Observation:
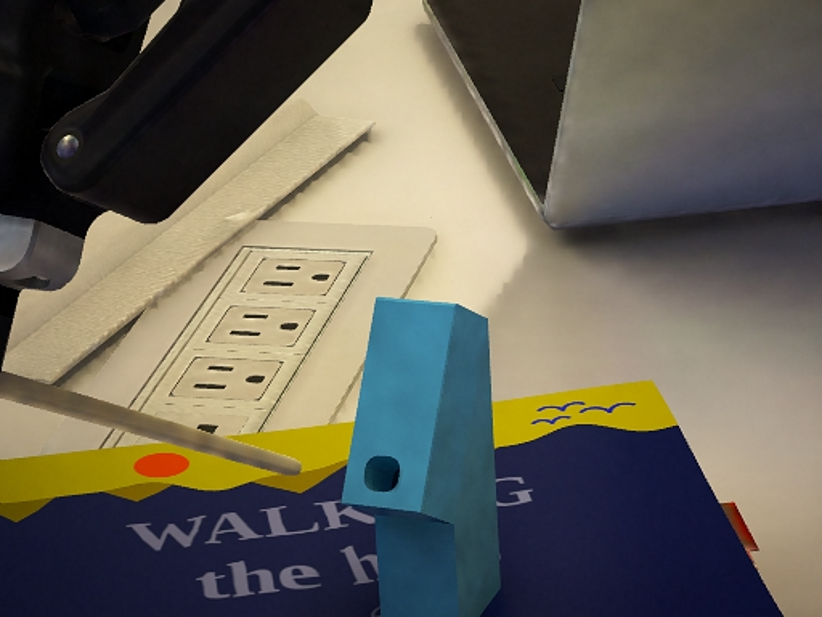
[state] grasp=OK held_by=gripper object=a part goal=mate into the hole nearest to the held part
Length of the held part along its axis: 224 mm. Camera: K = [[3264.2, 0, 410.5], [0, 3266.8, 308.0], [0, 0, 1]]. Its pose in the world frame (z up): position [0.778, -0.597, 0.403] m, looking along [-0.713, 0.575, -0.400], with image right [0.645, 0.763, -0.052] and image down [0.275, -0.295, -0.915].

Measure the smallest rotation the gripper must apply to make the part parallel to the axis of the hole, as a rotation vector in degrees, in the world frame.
[-2, 0, 0]

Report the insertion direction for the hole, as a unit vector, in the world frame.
[-0.28, 0.78, -0.56]

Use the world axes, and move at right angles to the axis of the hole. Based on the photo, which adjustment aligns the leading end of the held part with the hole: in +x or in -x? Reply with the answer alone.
+x

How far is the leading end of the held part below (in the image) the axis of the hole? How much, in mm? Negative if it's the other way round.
5.1

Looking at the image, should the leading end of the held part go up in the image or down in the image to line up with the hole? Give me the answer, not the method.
up

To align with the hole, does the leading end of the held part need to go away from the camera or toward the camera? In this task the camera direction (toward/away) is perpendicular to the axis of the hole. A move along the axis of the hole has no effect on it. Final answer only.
toward

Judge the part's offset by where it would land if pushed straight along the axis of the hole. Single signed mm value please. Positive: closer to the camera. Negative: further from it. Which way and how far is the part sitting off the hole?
-5.7

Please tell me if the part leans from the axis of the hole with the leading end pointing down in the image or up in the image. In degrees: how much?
up, 2°

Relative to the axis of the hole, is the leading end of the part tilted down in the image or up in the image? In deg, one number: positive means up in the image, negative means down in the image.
2
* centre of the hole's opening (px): [381, 473]
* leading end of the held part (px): [295, 468]
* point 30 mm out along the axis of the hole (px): [316, 450]
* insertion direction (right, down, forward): [0.44, 0.21, 0.87]
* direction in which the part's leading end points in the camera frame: [0.46, 0.18, 0.87]
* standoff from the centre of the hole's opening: 26.1 mm
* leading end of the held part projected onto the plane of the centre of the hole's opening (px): [352, 488]
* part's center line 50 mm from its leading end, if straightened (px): [175, 426]
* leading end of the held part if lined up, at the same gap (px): [325, 453]
